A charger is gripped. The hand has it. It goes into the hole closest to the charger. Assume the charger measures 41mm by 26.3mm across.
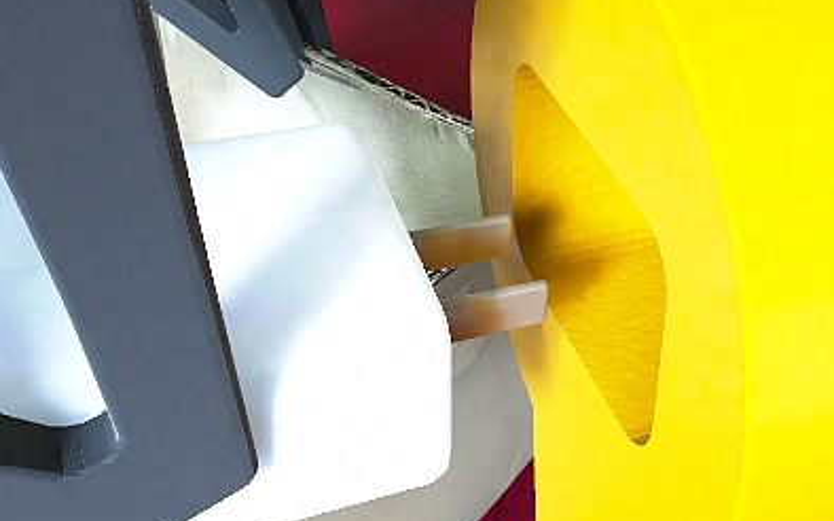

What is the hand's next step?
Twist the charger 4 deg counterclockwise, as seen from its tail end. Shift the charger 0.23 cm toward the camera. Then slide it straight in.
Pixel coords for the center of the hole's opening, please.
(577, 247)
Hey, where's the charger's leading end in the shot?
(528, 266)
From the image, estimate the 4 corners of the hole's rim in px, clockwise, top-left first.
(513, 44), (672, 252), (647, 470), (511, 243)
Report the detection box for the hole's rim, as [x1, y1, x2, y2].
[511, 44, 672, 470]
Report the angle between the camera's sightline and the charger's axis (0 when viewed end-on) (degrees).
73 deg
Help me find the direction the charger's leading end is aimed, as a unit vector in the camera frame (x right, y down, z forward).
[0.89, -0.19, 0.40]
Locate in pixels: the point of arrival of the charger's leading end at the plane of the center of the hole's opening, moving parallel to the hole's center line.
(573, 256)
